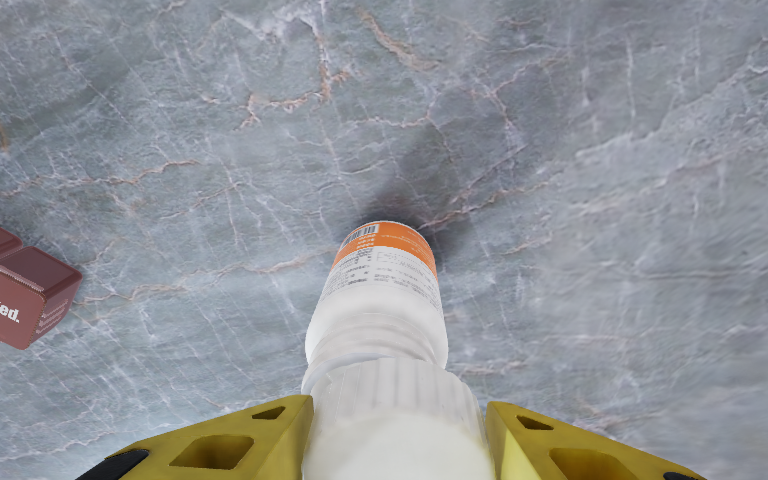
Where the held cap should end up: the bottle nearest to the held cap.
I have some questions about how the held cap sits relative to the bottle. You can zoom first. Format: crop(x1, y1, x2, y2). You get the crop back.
crop(200, 120, 560, 480)
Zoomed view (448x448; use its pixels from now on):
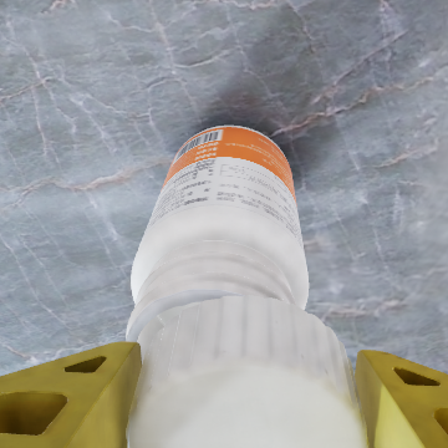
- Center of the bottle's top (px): (211, 361)
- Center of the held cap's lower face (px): (246, 381)
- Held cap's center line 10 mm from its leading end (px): (245, 427)
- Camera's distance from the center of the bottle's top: 10.1 cm
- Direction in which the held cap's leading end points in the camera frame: [0.05, -0.35, 0.94]
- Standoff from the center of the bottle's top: 2 mm
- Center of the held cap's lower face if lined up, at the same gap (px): (210, 371)
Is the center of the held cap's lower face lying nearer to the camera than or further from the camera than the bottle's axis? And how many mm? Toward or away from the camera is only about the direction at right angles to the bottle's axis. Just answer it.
2 mm further
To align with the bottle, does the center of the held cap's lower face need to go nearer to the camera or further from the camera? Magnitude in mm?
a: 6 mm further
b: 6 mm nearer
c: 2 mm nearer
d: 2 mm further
c
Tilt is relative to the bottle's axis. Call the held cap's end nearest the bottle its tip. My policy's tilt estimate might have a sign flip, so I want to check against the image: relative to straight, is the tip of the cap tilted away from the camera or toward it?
The tip is tilted away from the camera.
